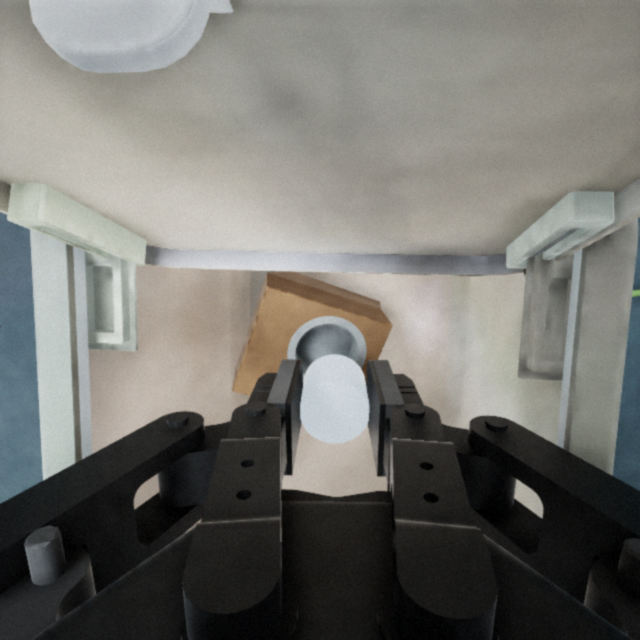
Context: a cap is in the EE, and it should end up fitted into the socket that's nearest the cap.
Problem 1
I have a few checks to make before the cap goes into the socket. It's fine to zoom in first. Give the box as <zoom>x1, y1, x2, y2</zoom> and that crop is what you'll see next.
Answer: <zoom>260, 280, 440, 460</zoom>
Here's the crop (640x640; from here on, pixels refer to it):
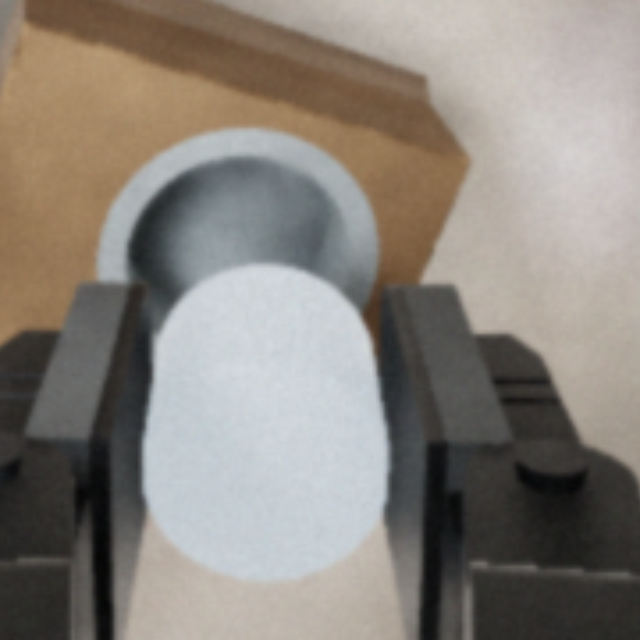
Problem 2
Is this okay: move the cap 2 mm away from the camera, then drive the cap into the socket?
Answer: Not yet. That move goes the wrong way. Swing the cap's tail end 6 deg right and 5 deg away from the camera, pivoting on its leading end. Move the cap 2 mm toward the camera. Then guide it straight in.
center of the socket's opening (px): [239, 262]
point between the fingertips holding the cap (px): [265, 405]
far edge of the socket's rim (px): [267, 358]
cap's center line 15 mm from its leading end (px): [265, 430]
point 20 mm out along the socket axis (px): [262, 338]
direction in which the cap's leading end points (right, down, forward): [0.02, -0.29, 0.96]
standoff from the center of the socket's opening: 22 mm
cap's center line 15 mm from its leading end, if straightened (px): [285, 438]
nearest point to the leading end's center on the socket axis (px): [265, 348]
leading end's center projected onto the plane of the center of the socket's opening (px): [238, 278]
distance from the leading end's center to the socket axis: 2 mm
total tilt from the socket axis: 8 deg
